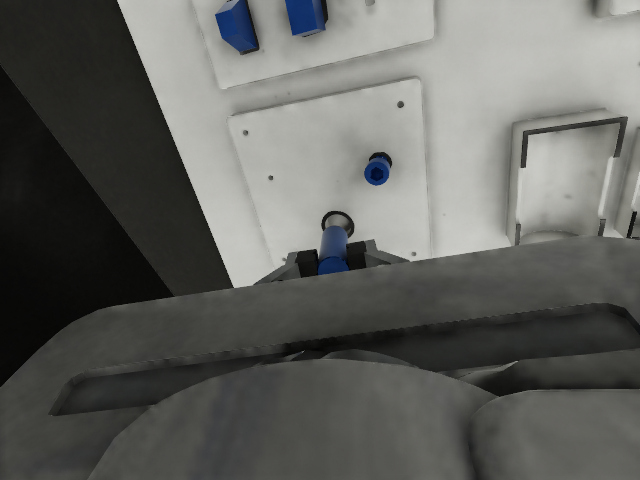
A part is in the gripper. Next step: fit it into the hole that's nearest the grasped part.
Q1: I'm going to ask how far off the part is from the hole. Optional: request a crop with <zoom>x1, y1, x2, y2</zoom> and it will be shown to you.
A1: <zoom>250, 200, 370, 320</zoom>
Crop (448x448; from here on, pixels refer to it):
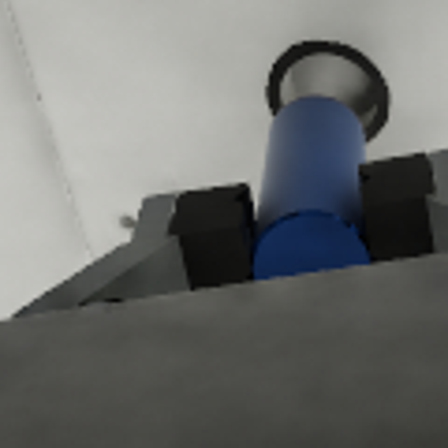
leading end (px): (316, 139)
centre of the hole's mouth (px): (328, 98)
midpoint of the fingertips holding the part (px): (312, 214)
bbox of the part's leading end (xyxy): [268, 94, 364, 184]
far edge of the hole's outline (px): (311, 137)
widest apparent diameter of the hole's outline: 99 px
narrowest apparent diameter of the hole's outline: 85 px
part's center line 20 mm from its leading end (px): (314, 182)
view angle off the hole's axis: 30.3 degrees
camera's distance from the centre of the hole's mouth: 21.3 cm
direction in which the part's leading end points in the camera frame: [0.06, -0.33, 0.94]
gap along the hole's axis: 10.6 mm
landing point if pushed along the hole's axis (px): (329, 110)

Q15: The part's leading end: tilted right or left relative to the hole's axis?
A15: left

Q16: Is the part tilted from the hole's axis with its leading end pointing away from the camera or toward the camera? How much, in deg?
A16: 14.7 degrees away

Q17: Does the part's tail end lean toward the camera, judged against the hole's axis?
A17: yes
